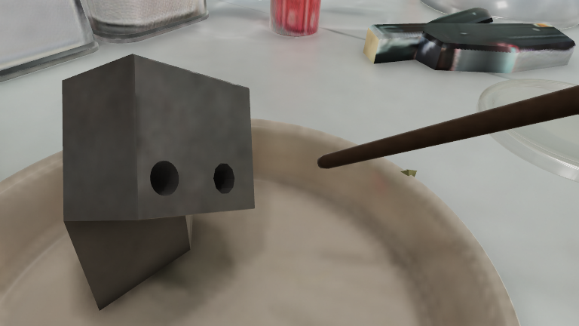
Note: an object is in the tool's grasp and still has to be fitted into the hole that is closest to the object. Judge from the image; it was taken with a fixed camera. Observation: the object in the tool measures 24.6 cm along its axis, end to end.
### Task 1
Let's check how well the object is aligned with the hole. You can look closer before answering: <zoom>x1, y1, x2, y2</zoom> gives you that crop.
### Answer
<zoom>160, 10, 440, 290</zoom>
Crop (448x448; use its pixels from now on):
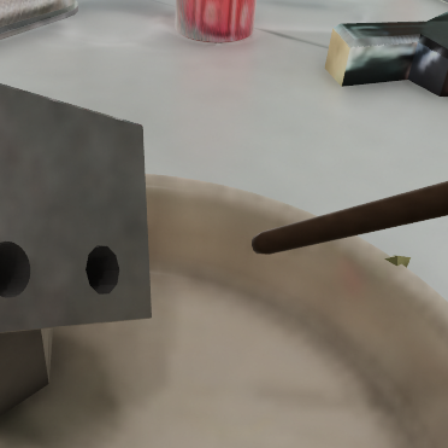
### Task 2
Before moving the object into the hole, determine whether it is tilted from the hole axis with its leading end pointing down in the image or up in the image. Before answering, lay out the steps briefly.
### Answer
Leading end at (256, 245)
30 mm back along its center line: (424, 203)
If it were straight, that would be at (431, 228)
The difference has a component of 24.5 px up in the image
At about 6.75 px/mm, that's 24.5 / 6.75 = 3.6 mm
Its back end leans asin(3.6 / 30) = 7° that way, so its leading end points down in the image
=> Down
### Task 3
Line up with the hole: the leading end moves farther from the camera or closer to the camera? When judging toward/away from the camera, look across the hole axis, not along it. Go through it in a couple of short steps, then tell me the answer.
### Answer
Leading end at (256, 245), hole at (103, 269)
Gap along the axis ≈ 32.5 mm
Pushed straight in, it lands at (116, 259)
Its miss has a component of 14.5 px farther from the camera
Scale that way ≈ 3.39 px/mm
Offset = 14.5 / 3.39 = 4.3 mm
=> Closer
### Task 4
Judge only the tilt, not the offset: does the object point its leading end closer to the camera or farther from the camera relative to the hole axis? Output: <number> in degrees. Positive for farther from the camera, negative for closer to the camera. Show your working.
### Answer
Leading end at (256, 245)
30 mm back along its center line: (424, 203)
If it were straight, that would be at (431, 228)
The difference has a component of 2.7 px closer to the camera
At about 1.78 px/mm, that's 2.7 / 1.78 = 1.5 mm
Its back end leans asin(1.5 / 30) = 3° that way, so its leading end points farther from the camera
=> 3
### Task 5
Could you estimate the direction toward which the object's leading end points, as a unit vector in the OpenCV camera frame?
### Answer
[-0.78, 0.20, 0.59]
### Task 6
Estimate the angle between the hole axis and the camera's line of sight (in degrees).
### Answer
47°
